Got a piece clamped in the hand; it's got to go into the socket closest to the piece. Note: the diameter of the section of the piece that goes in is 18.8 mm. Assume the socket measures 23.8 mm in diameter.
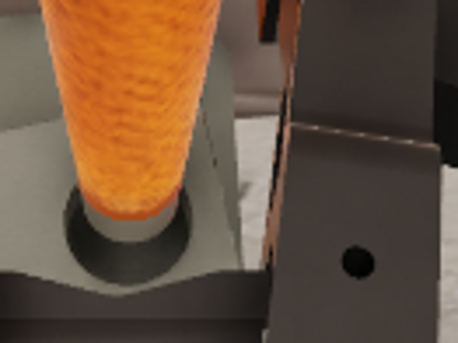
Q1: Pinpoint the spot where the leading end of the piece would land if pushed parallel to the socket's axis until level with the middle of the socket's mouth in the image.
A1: (130, 205)

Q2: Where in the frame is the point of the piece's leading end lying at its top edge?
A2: (131, 158)

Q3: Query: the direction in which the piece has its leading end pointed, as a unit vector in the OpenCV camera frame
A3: [-0.06, 0.63, 0.78]

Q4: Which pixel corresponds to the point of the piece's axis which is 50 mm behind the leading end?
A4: (131, 56)

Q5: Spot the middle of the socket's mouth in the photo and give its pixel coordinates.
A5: (128, 219)

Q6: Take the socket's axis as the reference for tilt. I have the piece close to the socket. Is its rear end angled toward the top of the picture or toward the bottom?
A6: Top

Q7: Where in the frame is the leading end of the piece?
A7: (130, 201)

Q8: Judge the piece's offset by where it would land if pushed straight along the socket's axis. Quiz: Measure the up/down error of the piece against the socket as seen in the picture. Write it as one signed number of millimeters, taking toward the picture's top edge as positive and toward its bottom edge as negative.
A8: +2.6 mm

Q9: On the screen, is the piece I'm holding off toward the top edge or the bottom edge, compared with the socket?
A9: top

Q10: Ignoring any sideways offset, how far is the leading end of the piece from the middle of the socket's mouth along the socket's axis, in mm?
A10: Can't tell exactly when looking along the axis: about 0 to 23 mm. A side view would help.

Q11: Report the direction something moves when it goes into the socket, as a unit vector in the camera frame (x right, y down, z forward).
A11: [-0.07, 0.46, 0.89]

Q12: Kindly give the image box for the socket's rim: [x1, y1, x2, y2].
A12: [63, 156, 192, 285]
